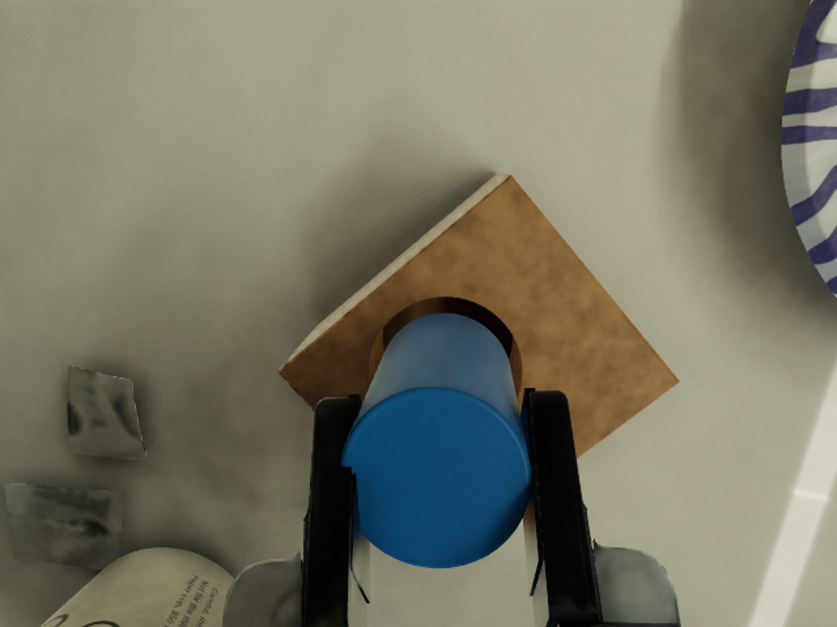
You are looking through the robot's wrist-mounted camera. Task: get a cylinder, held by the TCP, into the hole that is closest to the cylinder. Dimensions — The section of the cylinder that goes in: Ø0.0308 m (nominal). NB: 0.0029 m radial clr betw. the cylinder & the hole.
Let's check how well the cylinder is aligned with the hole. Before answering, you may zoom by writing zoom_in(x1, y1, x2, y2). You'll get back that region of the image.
zoom_in(230, 190, 560, 520)
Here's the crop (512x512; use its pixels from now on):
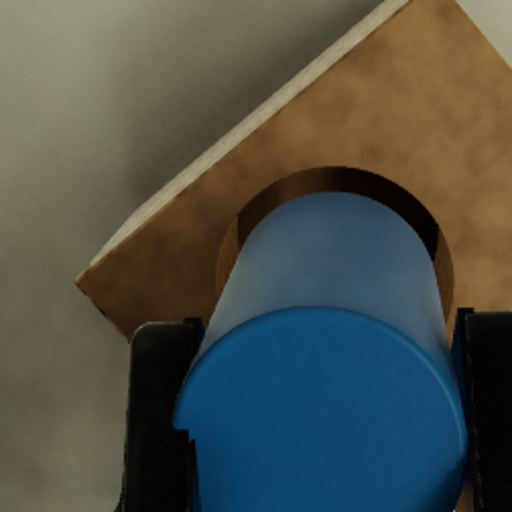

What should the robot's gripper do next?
It's lined up and straight, so slide it straight in.

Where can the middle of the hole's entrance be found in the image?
(334, 283)

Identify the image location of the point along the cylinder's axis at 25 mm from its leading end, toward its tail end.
(332, 340)

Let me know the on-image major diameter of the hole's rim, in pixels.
239

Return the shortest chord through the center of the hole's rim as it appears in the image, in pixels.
228

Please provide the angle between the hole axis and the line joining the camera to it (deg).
15

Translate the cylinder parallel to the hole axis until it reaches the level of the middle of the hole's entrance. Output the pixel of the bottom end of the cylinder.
(335, 281)
